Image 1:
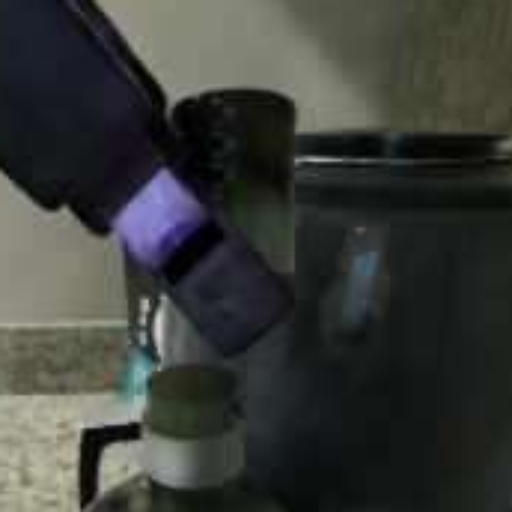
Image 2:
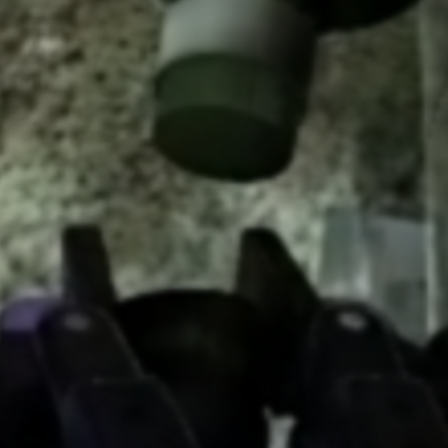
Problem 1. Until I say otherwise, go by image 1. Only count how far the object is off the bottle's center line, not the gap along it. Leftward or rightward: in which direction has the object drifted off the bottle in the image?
Rightward
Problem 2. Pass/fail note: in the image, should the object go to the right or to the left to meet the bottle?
To the left
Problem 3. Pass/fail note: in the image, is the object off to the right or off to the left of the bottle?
Off to the right
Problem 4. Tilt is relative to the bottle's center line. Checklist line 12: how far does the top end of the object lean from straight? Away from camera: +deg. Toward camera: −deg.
14°
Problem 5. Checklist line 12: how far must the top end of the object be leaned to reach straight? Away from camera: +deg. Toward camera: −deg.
-14°
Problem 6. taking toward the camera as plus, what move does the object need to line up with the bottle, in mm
-2 mm
